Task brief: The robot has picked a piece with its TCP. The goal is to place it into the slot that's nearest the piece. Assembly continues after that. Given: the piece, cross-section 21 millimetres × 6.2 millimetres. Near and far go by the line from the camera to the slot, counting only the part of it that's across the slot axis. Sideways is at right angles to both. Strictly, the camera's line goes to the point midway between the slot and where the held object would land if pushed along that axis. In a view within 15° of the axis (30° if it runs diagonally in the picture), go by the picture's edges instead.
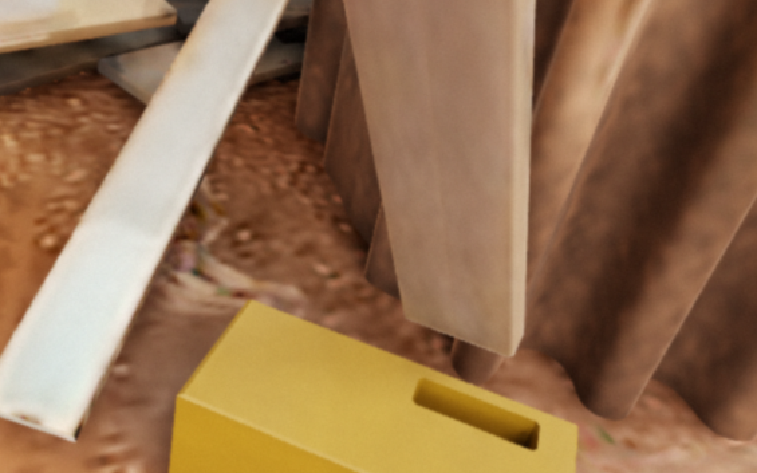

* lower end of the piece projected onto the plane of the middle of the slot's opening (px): (450, 352)
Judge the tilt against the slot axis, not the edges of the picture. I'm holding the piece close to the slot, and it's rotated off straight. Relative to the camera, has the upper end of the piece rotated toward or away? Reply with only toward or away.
toward
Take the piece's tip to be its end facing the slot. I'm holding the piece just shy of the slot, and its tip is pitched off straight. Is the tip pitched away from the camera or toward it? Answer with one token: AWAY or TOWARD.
AWAY
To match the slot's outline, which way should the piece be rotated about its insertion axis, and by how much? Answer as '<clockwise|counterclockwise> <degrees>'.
counterclockwise 12
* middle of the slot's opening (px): (476, 412)
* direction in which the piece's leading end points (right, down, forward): [0.21, 0.63, 0.74]
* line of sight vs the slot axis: 47°
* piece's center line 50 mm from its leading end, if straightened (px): (566, 61)
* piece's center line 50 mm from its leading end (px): (444, 110)
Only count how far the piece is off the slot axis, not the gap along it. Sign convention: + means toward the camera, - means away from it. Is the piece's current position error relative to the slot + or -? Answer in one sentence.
The error is -.
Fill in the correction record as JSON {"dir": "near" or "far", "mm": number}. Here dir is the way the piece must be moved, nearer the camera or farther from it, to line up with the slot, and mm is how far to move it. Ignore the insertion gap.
{"dir": "near", "mm": 11.9}
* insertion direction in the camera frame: [-0.17, 0.81, 0.56]
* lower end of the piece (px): (462, 323)
